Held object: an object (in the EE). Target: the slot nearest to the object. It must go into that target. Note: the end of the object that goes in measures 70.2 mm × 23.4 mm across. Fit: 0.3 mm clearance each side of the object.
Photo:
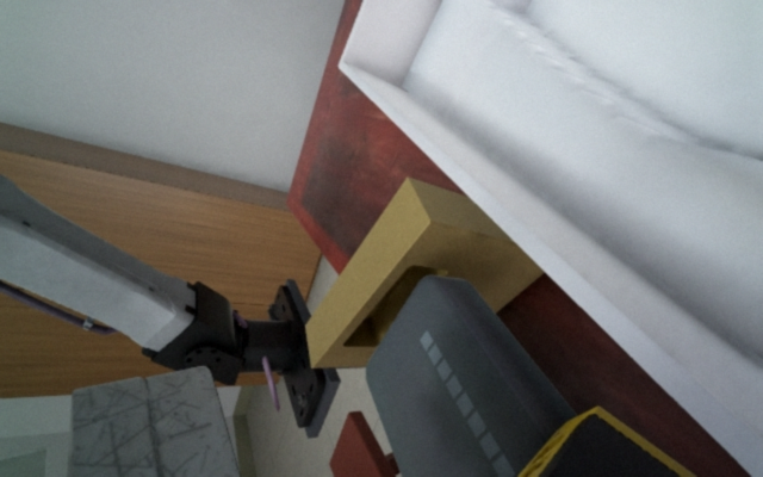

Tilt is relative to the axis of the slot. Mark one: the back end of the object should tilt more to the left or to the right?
left
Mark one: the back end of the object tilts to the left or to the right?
right
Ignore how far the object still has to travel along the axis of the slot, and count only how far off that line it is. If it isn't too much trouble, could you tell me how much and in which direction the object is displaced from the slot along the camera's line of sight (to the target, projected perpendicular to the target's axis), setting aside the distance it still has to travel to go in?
3 mm toward the camera
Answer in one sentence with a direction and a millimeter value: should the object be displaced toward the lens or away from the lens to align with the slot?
It should be displaced 3 mm away from the lens.
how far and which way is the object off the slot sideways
6 mm right
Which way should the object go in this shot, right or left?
It should go left.
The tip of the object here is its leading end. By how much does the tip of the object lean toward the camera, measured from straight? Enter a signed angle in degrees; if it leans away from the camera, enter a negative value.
-7.0°
